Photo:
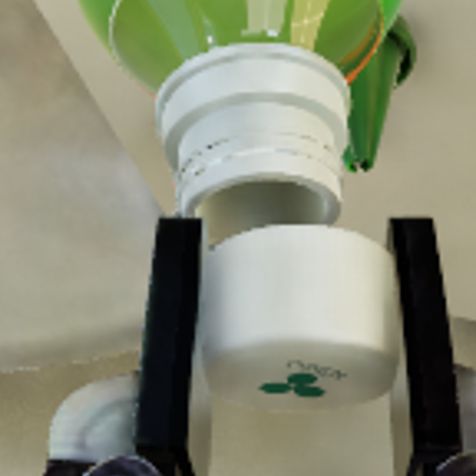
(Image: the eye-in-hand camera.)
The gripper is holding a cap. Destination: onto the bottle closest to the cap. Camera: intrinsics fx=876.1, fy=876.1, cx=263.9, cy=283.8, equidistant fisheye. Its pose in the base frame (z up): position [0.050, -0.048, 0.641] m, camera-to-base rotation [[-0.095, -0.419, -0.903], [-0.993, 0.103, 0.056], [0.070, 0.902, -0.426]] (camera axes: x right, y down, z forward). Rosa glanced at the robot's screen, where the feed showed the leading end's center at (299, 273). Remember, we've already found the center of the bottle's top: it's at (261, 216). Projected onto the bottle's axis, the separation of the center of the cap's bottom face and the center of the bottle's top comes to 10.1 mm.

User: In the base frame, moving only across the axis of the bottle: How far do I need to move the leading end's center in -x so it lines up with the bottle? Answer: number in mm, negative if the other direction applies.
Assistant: -0.5
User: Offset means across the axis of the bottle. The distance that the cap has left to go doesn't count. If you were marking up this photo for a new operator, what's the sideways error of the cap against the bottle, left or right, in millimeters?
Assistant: Right, 5.0 mm
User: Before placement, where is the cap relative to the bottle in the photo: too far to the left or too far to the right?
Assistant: It's too far to the right.
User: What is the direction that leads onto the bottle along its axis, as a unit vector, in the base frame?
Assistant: [0.00, 0.00, -1.00]
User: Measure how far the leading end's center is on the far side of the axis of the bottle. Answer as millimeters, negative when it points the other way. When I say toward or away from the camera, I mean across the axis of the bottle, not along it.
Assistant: 0.3
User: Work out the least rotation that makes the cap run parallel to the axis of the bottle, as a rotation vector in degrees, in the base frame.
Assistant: [5, -3, 0]
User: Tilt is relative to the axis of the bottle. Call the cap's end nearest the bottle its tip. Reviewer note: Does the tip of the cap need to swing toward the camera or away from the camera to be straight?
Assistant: The tip needs to swing 3.0° toward the camera.
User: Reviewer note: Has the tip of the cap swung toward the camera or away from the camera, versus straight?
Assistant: The tip has swung 3.0° away from the camera.
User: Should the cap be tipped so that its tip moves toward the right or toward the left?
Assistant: Its tip should move toward the left.
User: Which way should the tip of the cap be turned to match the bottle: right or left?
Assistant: Left
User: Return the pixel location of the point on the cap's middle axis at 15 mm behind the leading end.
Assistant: (299, 365)
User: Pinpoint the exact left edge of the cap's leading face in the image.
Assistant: (200, 274)
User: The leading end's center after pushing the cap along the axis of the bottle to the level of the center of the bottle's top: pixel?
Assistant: (293, 214)
